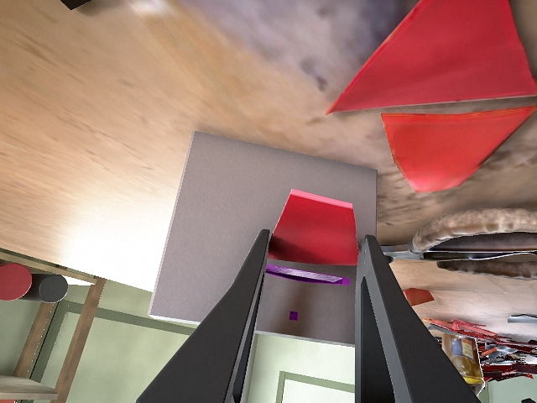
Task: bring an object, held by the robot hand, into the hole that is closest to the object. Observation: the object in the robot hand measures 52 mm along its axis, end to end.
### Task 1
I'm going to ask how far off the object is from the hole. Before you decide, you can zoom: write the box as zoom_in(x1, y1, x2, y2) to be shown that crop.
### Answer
zoom_in(160, 120, 430, 390)
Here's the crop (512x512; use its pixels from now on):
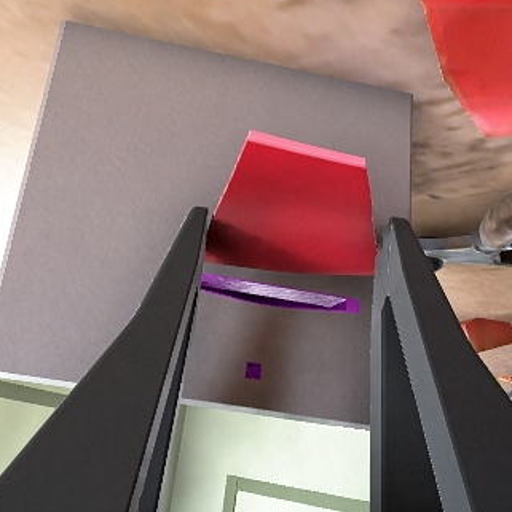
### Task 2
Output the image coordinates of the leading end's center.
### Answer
(286, 268)
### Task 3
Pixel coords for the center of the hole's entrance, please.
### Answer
(261, 293)
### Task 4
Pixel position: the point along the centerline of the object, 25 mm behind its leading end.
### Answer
(292, 216)
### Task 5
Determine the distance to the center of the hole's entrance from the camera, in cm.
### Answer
17.0 cm
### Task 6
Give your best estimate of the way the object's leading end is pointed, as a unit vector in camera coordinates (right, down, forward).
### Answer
[0.05, 0.55, 0.84]
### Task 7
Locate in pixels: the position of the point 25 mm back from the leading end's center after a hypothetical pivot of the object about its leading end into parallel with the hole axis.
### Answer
(323, 241)
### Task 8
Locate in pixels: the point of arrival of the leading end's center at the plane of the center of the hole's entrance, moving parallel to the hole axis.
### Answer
(271, 279)
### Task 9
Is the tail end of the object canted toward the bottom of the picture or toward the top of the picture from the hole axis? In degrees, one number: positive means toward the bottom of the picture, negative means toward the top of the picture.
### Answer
-12
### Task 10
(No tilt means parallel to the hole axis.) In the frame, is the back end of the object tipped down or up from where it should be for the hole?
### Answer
up
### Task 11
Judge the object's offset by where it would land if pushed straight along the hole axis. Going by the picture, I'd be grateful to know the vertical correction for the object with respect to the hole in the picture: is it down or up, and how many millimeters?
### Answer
Down, 3.6 mm
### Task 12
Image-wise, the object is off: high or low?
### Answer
High
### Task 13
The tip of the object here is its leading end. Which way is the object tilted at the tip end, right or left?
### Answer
Right
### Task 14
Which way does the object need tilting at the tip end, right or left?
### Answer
Left
